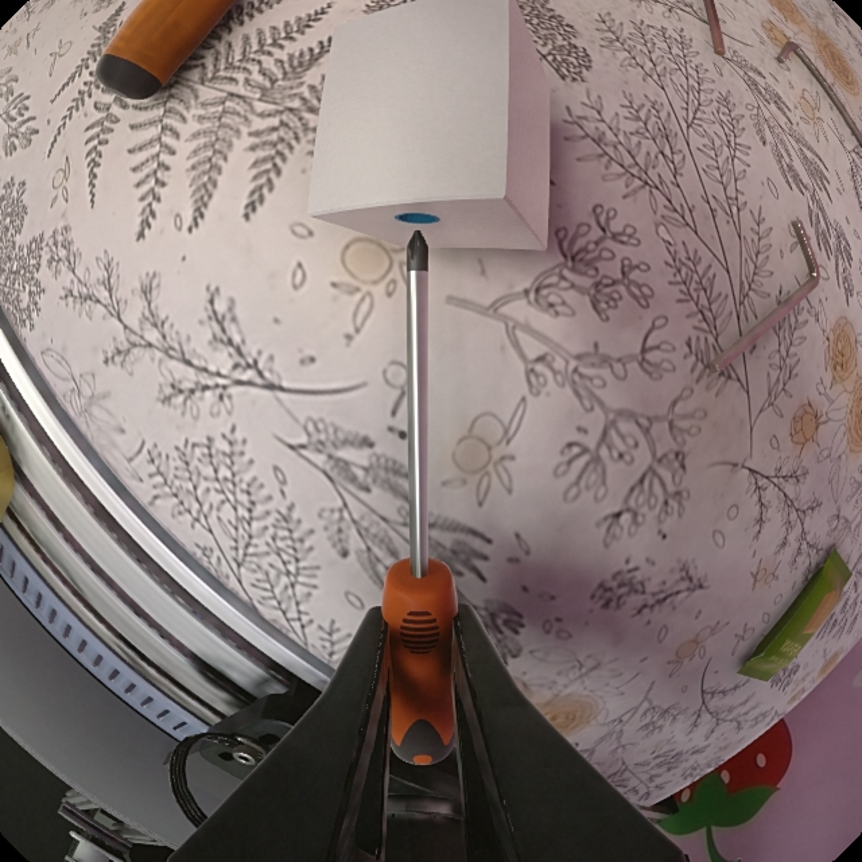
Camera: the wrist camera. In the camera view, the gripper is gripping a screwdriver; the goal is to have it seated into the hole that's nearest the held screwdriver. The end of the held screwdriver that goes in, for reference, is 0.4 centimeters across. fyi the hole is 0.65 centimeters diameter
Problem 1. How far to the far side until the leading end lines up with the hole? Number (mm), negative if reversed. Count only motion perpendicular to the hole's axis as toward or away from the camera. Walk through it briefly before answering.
Leading end at x=417, y=230, hole at x=417, y=218
Gap along the axis ≈ 1.5 mm
Pushed straight in, it lands at x=418, y=222
Its miss has a component of 4.3 px to the far side
Scale that way ≈ 1.31 px/mm
Offset = 4.3 / 1.31 = 3.3 mm
Answer: -3.3
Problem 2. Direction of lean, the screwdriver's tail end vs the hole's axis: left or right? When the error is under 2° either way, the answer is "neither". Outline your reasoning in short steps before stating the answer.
Leading end at x=417, y=230
50 mm back along its center line: x=417, y=487
If it were straight, that would be at x=403, y=491
The difference has a component of 14.0 px right
At about 4.96 px/mm, that's 14.0 / 4.96 = 2.8 mm
Its tail end leans asin(2.8 / 50) = 3° that way, so its leading end points left
Answer: right
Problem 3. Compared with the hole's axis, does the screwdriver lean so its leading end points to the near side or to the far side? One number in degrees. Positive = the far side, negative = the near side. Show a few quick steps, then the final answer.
Leading end at x=417, y=230
50 mm back along its center line: x=417, y=487
If it were straight, that would be at x=403, y=491
The difference has a component of 3.5 px to the far side
At about 2.01 px/mm, that's 3.5 / 2.01 = 1.7 mm
Its tail end leans asin(1.7 / 50) = 2° that way, so its leading end points to the near side
Answer: -2
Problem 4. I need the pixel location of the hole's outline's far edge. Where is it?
x=416, y=222
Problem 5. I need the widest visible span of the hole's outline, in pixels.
38 px
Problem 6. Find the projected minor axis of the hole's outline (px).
9 px
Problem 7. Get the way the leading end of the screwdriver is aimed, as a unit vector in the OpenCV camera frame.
[0.01, -0.95, -0.30]
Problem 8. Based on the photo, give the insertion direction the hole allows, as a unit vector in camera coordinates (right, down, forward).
[0.06, -0.96, -0.27]
